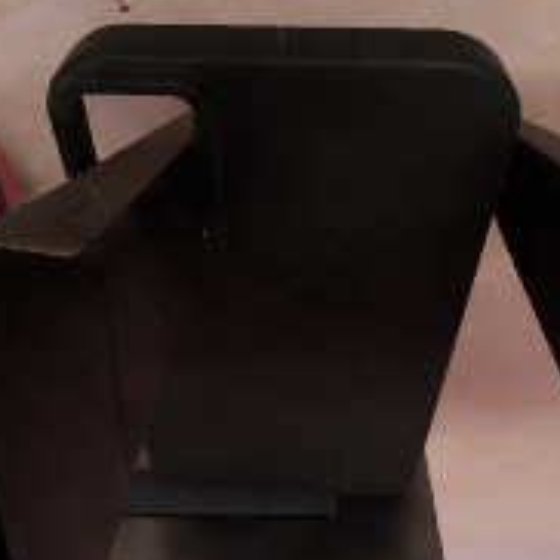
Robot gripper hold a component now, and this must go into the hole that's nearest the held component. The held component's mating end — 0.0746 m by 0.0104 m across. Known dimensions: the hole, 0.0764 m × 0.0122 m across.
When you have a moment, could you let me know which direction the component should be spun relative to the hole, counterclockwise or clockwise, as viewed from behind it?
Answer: Counterclockwise
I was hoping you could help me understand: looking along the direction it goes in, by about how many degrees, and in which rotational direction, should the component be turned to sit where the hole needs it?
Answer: 1.7° counterclockwise
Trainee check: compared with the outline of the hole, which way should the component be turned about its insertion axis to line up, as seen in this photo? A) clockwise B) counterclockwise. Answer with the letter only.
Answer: B
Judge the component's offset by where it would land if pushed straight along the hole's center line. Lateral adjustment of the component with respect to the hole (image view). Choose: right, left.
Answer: Left
